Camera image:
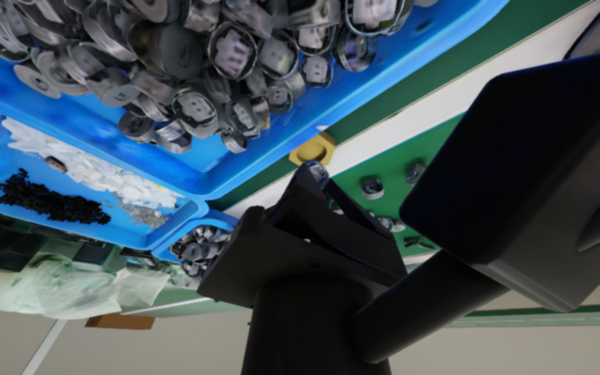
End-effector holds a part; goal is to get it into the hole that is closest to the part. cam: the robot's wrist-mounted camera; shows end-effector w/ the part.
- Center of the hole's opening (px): [311, 153]
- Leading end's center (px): [311, 174]
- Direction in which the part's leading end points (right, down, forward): [-0.14, -0.49, 0.86]
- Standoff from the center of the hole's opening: 38 mm
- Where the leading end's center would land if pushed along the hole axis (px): [310, 147]
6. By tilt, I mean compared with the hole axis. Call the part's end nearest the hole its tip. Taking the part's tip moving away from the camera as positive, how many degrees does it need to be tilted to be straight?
-21.3°
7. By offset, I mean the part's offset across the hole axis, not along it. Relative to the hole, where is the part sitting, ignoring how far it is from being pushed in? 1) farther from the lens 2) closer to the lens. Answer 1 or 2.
2
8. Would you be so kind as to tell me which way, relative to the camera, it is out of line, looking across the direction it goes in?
Toward the camera
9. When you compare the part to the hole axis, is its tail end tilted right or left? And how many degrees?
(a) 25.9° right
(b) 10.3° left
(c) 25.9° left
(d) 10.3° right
d
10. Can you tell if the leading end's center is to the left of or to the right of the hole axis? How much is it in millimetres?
1 mm left
